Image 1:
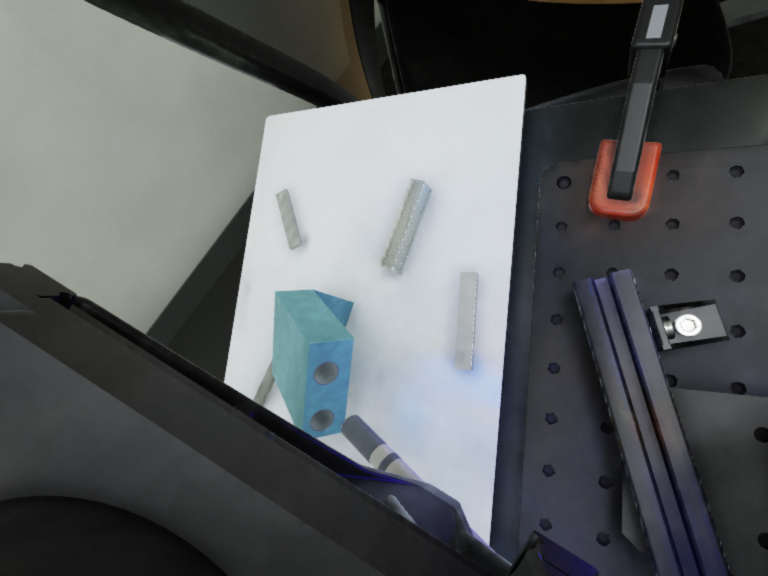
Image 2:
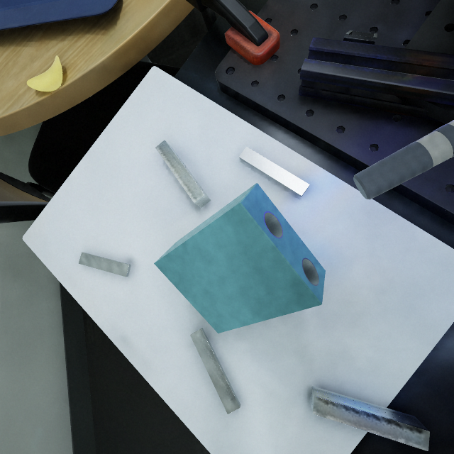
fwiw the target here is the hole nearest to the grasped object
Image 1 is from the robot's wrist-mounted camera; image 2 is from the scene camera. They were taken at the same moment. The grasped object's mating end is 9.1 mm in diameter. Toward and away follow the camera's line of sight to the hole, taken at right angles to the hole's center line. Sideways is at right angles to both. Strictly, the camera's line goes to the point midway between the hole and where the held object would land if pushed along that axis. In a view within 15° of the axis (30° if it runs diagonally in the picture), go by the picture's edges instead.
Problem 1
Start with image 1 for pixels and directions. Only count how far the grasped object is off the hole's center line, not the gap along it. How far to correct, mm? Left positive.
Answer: -2.8 mm
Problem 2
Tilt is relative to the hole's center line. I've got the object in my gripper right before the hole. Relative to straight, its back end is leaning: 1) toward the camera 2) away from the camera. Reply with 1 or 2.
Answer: 2
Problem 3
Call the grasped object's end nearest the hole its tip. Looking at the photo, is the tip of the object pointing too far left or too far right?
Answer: It's pointing too far left.
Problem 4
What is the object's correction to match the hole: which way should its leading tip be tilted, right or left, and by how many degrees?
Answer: Right, 10 degrees
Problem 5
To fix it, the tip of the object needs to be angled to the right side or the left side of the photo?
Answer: It needs to be angled to the right side.
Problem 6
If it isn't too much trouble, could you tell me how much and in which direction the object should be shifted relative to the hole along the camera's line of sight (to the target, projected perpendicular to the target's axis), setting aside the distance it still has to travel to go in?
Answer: 2.0 mm toward the camera
